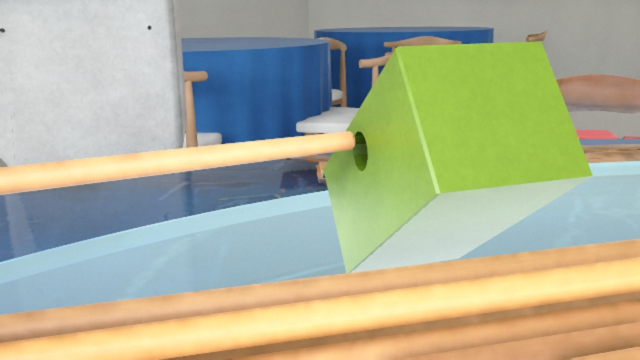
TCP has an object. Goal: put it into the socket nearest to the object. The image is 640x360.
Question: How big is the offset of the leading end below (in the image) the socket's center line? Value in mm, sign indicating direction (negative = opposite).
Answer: -3.2
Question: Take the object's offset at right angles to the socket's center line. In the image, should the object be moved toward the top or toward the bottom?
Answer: Bottom
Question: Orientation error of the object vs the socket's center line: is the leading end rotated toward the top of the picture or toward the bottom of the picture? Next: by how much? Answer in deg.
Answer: Up, 2 degrees
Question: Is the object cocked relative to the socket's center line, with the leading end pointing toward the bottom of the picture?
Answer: No
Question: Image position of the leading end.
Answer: (353, 140)
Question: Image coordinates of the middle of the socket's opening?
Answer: (360, 151)
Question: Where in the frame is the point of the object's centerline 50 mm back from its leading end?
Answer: (169, 161)
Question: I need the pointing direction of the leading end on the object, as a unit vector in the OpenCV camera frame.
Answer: [0.95, -0.13, 0.29]
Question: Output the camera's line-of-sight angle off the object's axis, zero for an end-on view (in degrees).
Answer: 70 degrees
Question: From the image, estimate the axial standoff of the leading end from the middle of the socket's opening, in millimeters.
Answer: 1.9 mm
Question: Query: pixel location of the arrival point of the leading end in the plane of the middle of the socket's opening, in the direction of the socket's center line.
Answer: (359, 139)
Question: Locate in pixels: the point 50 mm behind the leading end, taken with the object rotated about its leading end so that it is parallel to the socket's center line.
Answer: (168, 155)
